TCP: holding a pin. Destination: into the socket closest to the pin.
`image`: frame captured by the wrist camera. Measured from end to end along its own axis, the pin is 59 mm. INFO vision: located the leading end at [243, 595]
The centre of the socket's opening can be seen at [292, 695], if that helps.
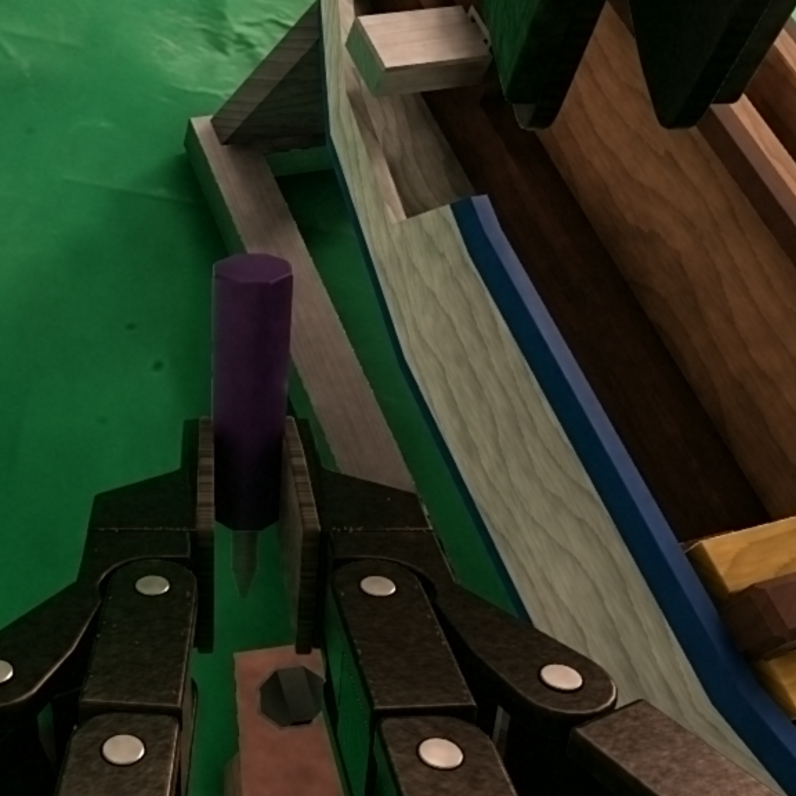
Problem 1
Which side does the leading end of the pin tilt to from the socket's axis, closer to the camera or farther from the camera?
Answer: Closer

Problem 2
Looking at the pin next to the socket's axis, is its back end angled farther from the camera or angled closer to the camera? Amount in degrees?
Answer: Farther, 12 deg

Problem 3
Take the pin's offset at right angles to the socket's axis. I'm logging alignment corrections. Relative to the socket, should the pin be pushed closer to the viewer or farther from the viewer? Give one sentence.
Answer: It should be pushed closer to the viewer.

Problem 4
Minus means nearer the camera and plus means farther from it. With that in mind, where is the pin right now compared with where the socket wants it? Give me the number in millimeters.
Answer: +2 mm

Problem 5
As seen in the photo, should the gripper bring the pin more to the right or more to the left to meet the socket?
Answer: It should bring it more to the right.

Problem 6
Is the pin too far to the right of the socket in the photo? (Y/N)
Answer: N

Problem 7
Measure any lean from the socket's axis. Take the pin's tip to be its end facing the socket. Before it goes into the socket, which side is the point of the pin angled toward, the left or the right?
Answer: It's angled toward the left.
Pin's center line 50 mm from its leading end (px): [250, 325]
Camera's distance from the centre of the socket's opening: 20.6 cm
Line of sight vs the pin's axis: 51 deg
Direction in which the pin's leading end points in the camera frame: [0.03, 0.83, 0.55]
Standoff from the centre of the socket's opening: 31 mm
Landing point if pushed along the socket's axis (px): [274, 690]
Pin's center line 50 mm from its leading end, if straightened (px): [174, 382]
